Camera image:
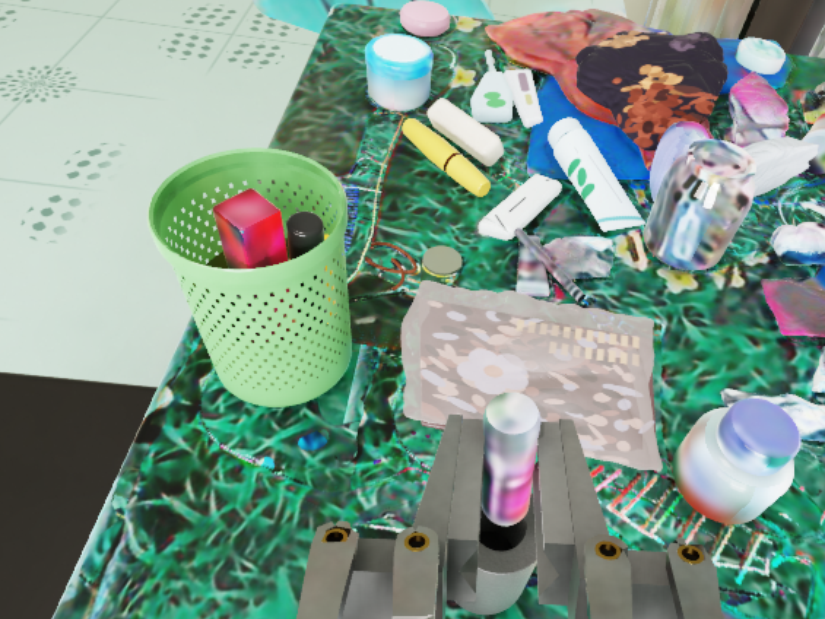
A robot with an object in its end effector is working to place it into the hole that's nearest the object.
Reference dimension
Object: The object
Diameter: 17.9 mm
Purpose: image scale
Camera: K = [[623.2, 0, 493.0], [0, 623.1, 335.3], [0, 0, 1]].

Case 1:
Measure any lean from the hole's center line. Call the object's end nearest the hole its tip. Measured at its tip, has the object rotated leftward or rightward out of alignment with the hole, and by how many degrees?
Rightward, 6.4°

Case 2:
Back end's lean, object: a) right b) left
b

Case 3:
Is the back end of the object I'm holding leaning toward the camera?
No.

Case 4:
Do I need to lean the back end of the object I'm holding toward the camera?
Yes.
